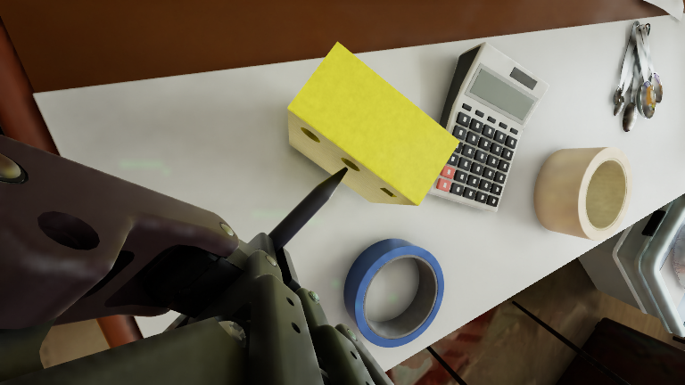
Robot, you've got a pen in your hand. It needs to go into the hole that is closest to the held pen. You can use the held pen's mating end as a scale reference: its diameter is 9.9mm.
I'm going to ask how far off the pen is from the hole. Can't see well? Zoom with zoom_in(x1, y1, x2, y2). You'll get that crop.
zoom_in(300, 130, 400, 230)
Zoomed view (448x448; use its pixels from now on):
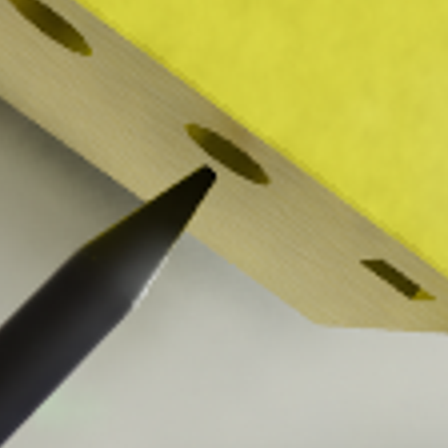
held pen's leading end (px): [209, 171]
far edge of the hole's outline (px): [220, 164]
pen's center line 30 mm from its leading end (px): [40, 344]
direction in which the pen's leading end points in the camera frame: [0.66, -0.70, 0.27]
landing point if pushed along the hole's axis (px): [220, 156]
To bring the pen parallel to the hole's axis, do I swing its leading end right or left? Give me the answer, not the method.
left
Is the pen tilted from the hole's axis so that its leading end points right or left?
right
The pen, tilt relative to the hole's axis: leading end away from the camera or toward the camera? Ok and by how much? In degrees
away, 8°
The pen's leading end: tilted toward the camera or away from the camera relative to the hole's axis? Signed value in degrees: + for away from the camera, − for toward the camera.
+8
